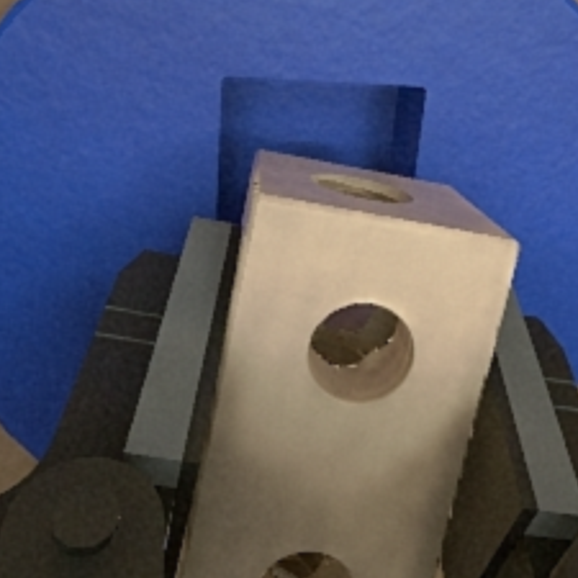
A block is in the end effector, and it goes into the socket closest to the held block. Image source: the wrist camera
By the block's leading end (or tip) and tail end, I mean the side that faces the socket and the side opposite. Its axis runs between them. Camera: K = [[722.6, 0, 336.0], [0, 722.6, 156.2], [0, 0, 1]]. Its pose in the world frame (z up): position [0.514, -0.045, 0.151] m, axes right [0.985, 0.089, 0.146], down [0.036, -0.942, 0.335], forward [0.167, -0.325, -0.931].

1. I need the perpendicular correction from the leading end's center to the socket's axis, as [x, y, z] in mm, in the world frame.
[0.8, 7.7, 0.0]
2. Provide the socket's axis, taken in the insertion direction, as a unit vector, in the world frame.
[0.00, 0.00, -1.00]
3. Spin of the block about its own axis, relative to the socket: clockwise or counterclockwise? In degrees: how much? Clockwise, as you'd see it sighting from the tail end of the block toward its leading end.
8 degrees clockwise
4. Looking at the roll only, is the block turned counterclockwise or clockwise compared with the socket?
Clockwise
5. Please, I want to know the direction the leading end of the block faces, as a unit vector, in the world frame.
[0.06, -0.17, -0.98]
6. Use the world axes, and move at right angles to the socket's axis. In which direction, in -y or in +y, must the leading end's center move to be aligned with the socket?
+y
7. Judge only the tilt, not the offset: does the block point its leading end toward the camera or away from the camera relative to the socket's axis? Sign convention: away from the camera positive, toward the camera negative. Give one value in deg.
10
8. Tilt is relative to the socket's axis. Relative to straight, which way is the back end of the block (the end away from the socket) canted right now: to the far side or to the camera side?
Camera side
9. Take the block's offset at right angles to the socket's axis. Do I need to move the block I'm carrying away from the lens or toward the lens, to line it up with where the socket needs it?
I need to move it toward the lens.
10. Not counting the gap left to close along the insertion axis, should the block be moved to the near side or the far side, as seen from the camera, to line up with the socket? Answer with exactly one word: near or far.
near
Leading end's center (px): (313, 360)
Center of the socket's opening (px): (310, 264)
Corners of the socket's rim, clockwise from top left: (221, 75), (427, 86), (382, 416), (208, 420)
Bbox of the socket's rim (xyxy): [208, 75, 427, 420]
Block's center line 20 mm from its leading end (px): (325, 430)
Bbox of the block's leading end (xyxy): [181, 148, 451, 549]
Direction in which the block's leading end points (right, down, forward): [-0.10, -0.17, 0.98]
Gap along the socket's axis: 16.3 mm
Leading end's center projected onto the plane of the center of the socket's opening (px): (302, 303)
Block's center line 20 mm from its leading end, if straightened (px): (332, 454)
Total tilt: 10 degrees
